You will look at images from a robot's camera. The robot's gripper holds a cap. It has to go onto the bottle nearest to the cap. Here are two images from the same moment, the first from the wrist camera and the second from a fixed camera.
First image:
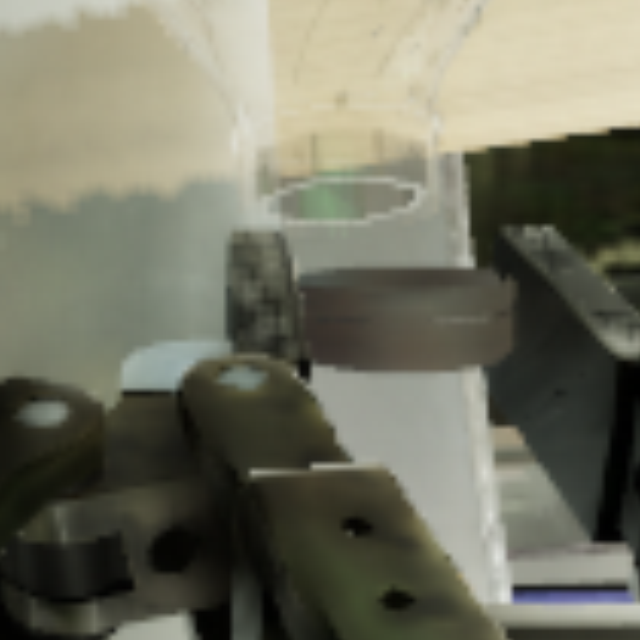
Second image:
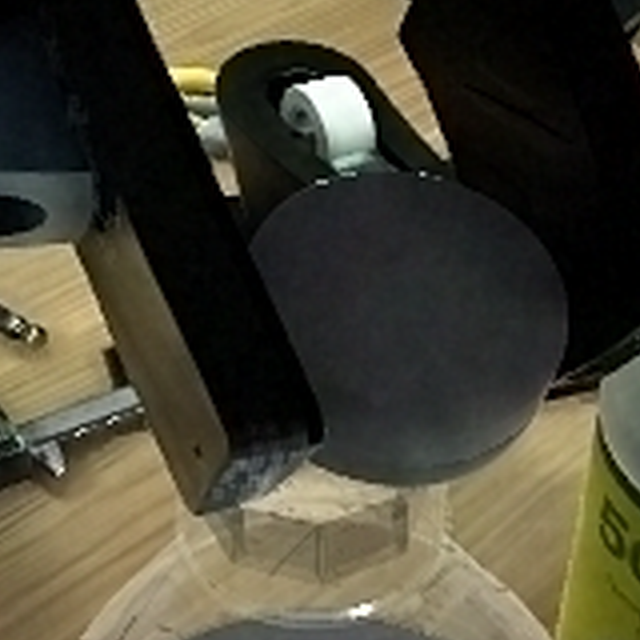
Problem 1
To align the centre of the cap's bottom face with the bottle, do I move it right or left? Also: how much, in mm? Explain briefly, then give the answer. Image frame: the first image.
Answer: Leading end at (399, 277), bottle at (340, 202)
Gap along the axis ≈ 9.2 mm
Pushed straight on, it lands at (393, 202)
Its miss has a component of 52.6 px right
Scale that way ≈ 8.4 px/mm
Offset = 52.6 / 8.4 = 6.3 mm
Answer: 6.3 mm left

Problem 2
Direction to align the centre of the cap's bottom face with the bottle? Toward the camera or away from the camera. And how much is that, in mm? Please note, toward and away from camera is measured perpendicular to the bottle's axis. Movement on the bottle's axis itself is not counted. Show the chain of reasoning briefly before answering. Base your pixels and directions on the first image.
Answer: The first image: leading end at (399, 277), bottle at (340, 202)
The second image: leading end at (385, 353), bottle at (311, 450)
Let g be the gap along the axis, d the offset away from the first image's camera, and s the offset to the right in the first image
s ≈ 6.3 mm
In the first image it looks 9.4 mm out along the axis: 0.96 g + 0.27 d - 0.01 s = 9.4
In the second image it looks 8.2 mm out along the axis: 0.75 g - 0.53 d + 0.39 s = 8.2
Solving: g = 9.2 mm, d = 2.2 mm
Answer: 2.2 mm toward

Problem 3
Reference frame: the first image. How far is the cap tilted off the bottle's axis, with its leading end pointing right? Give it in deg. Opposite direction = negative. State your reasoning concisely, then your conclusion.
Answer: Leading end at (399, 277)
10 mm back along its center line: (400, 360)
If it were straight, that would be at (406, 360)
The difference has a component of 5.9 px left
At about 8.56 px/mm, that's 5.9 / 8.56 = 0.7 mm
Its rear end leans asin(0.7 / 10) = 4° that way, so its leading end points right
Answer: 4

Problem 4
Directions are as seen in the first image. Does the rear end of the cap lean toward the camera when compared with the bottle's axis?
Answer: No
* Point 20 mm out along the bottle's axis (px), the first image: (353, 367)
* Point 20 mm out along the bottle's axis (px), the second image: (309, 258)
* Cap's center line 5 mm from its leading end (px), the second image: (396, 317)
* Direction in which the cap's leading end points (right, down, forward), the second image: [-0.04, 0.53, 0.85]
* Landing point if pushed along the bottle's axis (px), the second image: (381, 435)
